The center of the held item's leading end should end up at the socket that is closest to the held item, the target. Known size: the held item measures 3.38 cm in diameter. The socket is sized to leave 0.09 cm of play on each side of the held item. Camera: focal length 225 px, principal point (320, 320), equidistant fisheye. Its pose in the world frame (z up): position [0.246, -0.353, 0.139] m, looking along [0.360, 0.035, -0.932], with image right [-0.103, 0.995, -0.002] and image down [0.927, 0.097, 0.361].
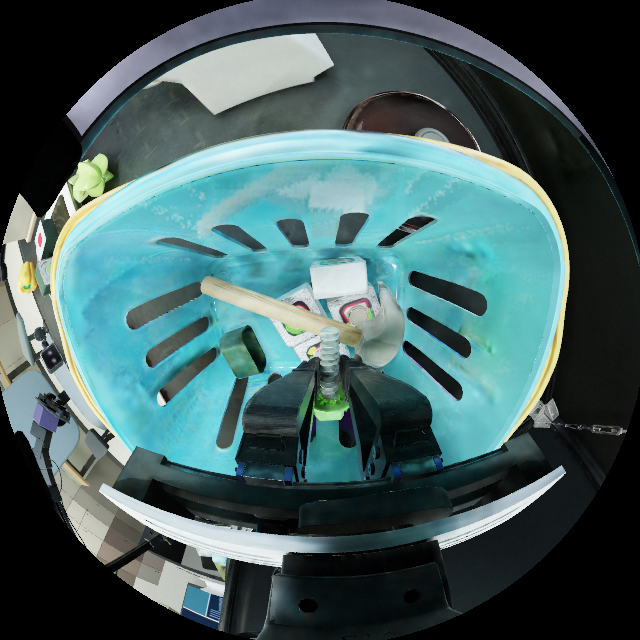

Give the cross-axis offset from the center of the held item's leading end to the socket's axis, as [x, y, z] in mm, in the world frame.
[-0.5, 3.8, -13.9]
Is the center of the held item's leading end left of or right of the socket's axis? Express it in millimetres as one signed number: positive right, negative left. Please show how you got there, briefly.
Leading end at (329, 409), socket at (332, 442)
Gap along the axis ≈ 56.5 mm
Pushed straight in, it lands at (328, 454)
Its miss has a component of 3.7 px left
Scale that way ≈ 1.16 px/mm
Offset = 3.7 / 1.16 = 3.2 mm
Answer: -3.2
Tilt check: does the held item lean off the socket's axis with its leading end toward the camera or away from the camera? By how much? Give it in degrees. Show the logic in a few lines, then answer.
If it were straight, the held item would be seen about 46° from end-on
It's seen about 48° from end-on
Its back end leans 48 - 46 = 2° away from the camera, so its leading end points toward the camera
Answer: 2 degrees toward
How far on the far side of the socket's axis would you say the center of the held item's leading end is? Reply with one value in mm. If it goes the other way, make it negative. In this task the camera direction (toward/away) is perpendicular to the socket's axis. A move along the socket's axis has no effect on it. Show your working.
Leading end at (329, 409), socket at (332, 442)
Gap along the axis ≈ 56.5 mm
Pushed straight in, it lands at (328, 454)
Its miss has a component of 12.4 px toward the camera
Scale that way ≈ 0.88 px/mm
Offset = 12.4 / 0.88 = 14.1 mm
Answer: -14.1
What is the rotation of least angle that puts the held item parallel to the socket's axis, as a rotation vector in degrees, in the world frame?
[0, 2, 1]
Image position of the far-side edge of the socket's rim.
(332, 428)
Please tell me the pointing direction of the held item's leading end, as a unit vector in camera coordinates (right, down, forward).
[0.01, 0.95, 0.32]
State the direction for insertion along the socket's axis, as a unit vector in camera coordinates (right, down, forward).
[0.02, 0.93, 0.36]
